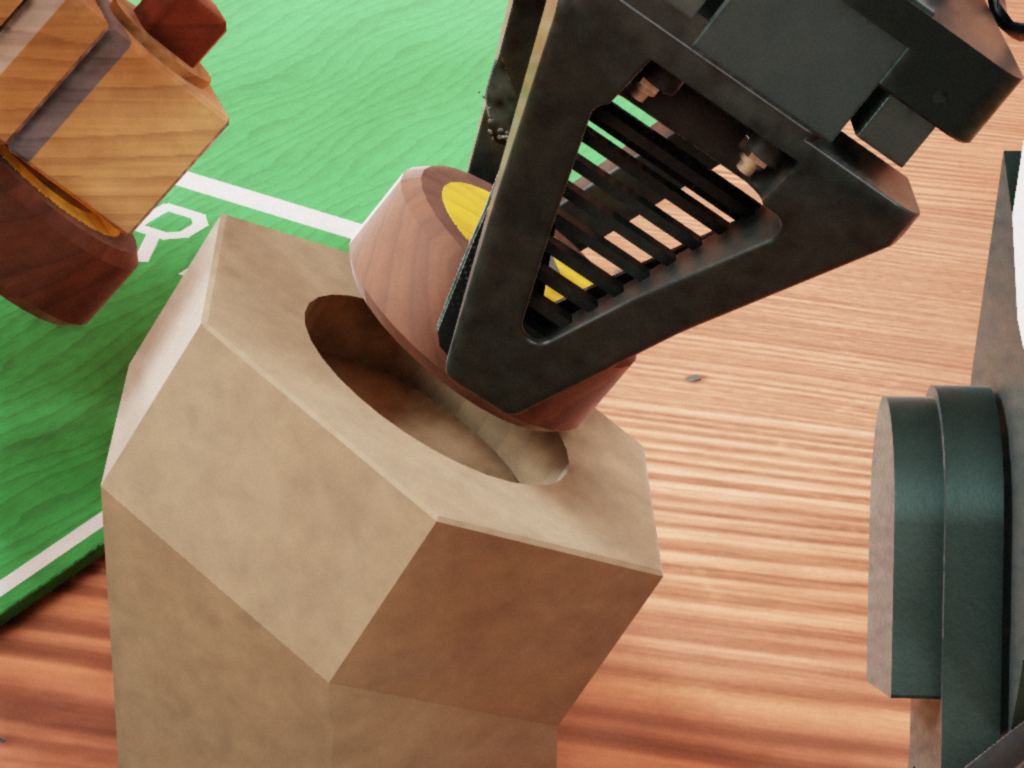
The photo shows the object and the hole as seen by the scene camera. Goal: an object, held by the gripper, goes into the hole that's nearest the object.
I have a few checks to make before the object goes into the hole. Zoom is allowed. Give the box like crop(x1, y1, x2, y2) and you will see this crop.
crop(150, 200, 660, 710)
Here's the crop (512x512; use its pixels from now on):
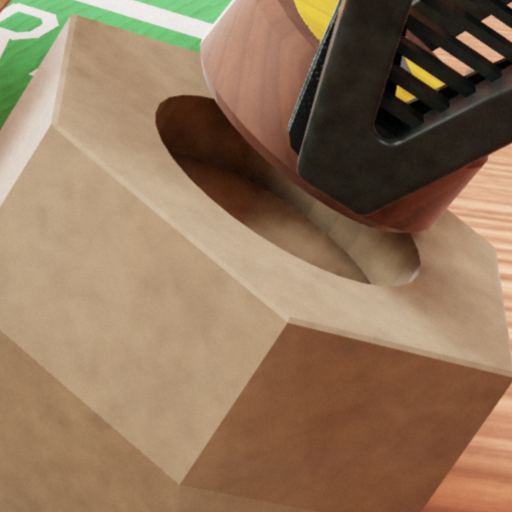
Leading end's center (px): (310, 140)
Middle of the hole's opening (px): (289, 188)
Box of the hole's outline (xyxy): [155, 95, 419, 286]
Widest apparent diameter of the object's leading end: 282 px
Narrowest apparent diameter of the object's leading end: 91 px
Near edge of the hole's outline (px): (259, 235)
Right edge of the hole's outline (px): (418, 273)
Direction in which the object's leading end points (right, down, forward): [-0.61, 0.73, 0.32]
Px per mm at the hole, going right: 5.9
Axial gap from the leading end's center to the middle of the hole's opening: 3.4 mm
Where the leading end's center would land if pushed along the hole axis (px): (300, 155)
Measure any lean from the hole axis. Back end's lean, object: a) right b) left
a
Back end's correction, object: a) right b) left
b
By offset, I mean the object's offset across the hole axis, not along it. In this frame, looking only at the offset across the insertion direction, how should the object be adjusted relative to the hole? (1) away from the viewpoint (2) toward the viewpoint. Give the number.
2
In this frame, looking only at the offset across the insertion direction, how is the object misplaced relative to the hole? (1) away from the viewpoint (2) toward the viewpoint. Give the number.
1
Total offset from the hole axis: 17.6 mm
